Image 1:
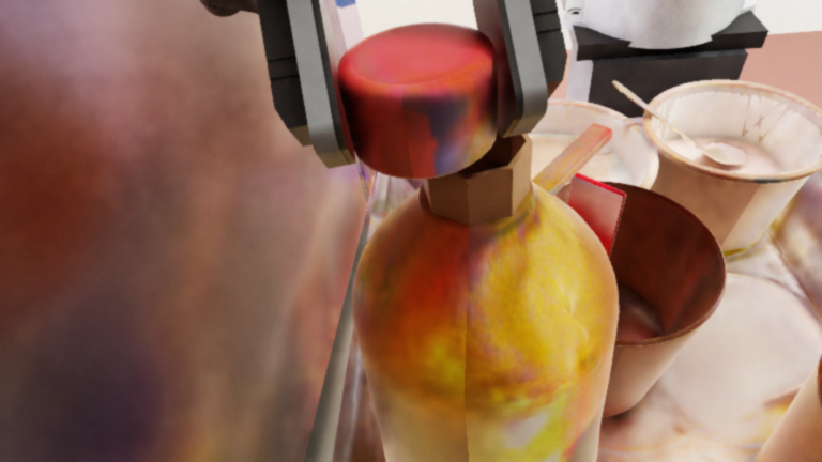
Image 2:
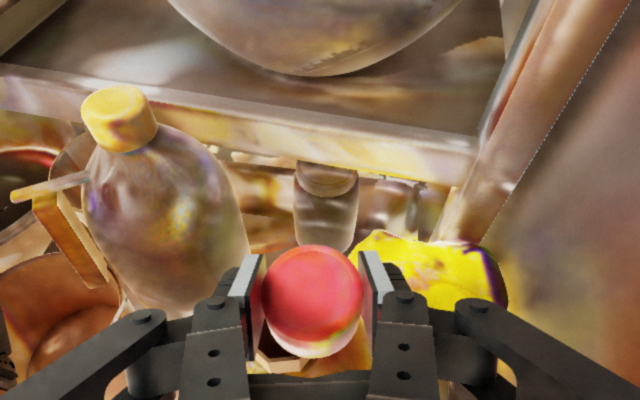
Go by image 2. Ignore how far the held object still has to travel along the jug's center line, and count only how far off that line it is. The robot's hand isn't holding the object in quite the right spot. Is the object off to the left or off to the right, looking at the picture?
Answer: It's off to the right.
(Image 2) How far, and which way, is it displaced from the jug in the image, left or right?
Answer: 12.6 mm right
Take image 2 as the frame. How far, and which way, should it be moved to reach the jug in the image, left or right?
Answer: 12.6 mm left
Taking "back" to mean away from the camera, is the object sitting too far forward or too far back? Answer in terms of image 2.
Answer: too far back
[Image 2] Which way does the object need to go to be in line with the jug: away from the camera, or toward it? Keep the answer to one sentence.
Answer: It needs to go toward the camera.
